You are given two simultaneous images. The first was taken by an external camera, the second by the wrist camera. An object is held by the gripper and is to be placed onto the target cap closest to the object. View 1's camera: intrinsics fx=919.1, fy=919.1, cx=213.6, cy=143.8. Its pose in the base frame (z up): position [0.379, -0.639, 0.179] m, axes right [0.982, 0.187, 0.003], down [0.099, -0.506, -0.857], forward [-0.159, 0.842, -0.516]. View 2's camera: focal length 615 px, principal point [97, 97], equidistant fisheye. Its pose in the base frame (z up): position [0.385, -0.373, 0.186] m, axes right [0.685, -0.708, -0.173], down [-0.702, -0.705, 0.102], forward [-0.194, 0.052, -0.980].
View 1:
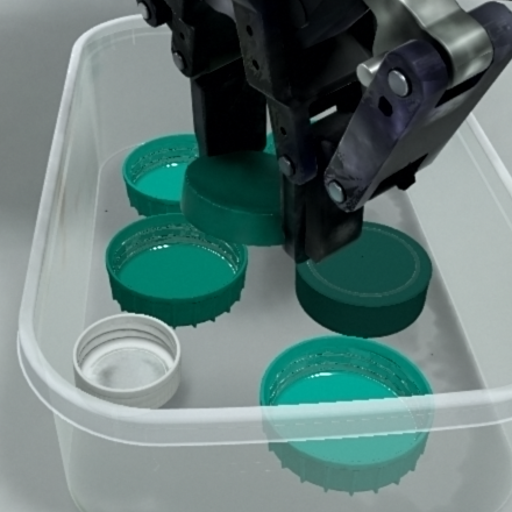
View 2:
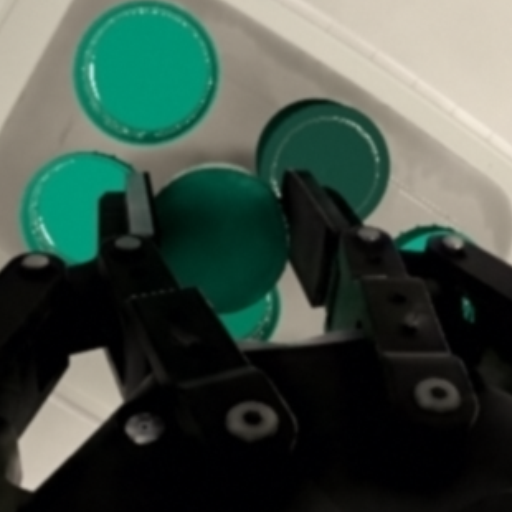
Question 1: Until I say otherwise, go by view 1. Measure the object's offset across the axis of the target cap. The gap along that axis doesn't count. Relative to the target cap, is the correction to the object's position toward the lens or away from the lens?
Toward the lens
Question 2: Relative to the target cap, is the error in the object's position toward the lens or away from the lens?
Away from the lens
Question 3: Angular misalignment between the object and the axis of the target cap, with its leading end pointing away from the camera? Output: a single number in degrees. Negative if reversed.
-5.6
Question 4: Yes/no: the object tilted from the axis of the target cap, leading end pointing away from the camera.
No
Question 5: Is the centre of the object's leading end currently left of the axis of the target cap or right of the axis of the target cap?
Right
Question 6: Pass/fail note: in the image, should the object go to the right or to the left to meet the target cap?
To the left
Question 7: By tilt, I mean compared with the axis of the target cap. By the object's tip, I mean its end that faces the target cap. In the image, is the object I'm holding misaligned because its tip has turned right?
No
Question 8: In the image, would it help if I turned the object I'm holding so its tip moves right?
Yes
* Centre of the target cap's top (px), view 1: [176, 252]
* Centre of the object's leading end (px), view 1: [249, 209]
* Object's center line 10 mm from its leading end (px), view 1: [253, 180]
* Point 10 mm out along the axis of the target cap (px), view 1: [176, 224]
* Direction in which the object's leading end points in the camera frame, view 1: [-0.11, 0.90, 0.43]
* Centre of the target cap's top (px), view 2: [213, 312]
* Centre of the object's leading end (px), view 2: [215, 236]
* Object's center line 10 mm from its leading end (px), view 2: [215, 243]
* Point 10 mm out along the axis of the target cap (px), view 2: [213, 327]
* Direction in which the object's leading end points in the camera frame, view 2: [0.20, 0.04, 0.98]
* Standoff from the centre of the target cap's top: 4.4 mm
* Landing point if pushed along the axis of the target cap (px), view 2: [215, 231]
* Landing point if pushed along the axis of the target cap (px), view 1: [248, 222]
